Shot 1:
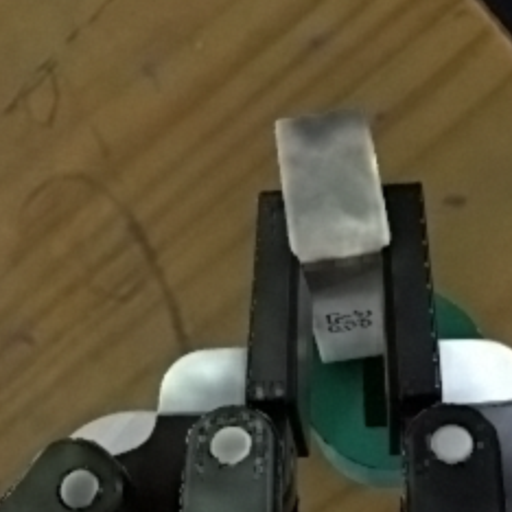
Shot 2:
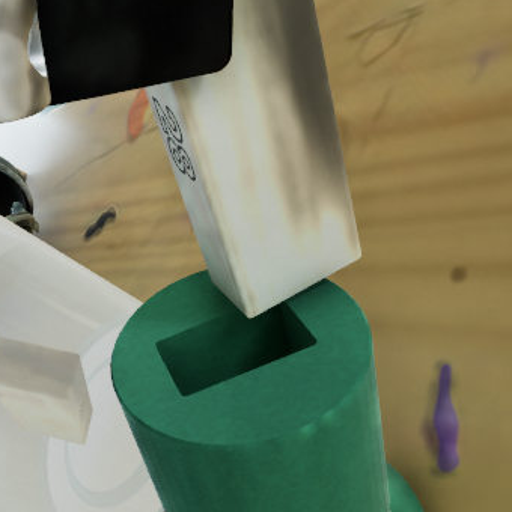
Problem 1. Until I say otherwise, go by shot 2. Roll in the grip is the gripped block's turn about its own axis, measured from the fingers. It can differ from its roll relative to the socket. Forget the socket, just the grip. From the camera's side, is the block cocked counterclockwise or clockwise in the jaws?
counterclockwise
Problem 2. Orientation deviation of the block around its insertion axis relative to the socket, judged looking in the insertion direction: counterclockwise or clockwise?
counterclockwise
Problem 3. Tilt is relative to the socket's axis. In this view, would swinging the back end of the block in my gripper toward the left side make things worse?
Yes
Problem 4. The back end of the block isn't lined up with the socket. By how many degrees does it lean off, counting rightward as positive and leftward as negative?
-3.2°
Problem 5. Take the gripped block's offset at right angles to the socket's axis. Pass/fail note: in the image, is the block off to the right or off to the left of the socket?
Off to the right
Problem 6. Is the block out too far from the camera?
Yes
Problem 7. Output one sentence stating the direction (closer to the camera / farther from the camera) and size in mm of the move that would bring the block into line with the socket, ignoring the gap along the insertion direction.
Move it 16 mm closer to the camera.
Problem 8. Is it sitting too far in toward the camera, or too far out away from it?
Too far out away from it
